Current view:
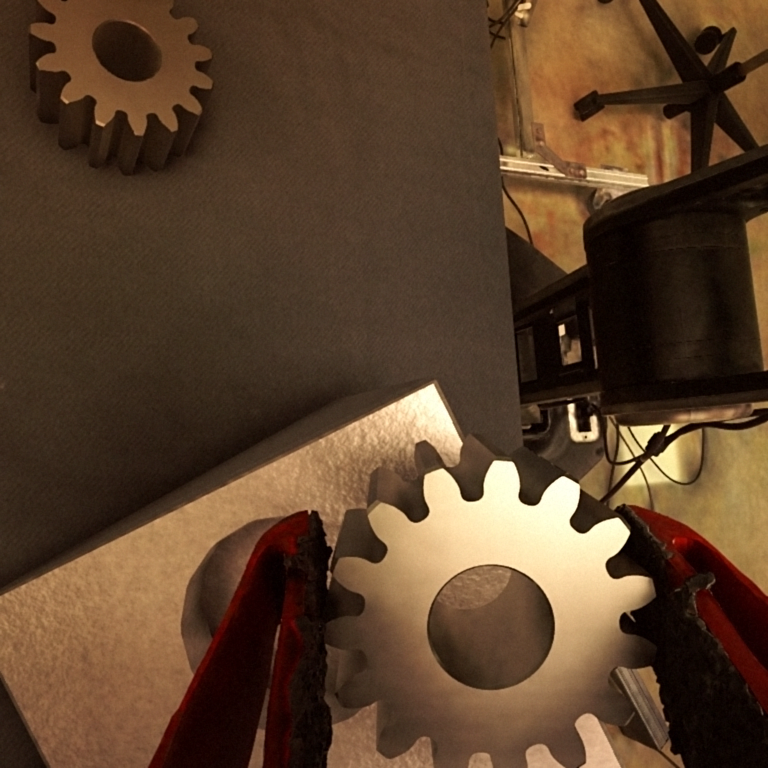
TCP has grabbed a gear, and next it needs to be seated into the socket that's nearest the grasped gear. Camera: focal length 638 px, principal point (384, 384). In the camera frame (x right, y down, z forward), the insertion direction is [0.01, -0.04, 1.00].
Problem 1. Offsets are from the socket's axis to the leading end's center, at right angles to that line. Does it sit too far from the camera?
No.

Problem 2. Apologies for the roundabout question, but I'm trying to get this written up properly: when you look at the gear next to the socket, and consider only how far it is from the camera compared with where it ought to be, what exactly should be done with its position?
Move it farther from the camera

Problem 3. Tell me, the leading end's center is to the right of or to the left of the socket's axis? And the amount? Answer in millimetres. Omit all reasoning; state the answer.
right, 30.2 mm

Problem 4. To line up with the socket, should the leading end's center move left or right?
left

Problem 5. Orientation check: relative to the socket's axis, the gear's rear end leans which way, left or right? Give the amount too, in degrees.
0°

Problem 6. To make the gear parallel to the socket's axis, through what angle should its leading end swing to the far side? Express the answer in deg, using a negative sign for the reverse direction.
0
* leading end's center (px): (465, 562)
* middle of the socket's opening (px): (291, 624)
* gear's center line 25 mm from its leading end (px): (490, 626)
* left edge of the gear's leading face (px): (335, 550)
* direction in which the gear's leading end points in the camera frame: [0.00, -0.04, 1.00]
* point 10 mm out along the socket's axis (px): (283, 646)
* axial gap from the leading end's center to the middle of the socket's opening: 25.4 mm
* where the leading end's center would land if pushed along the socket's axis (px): (450, 522)
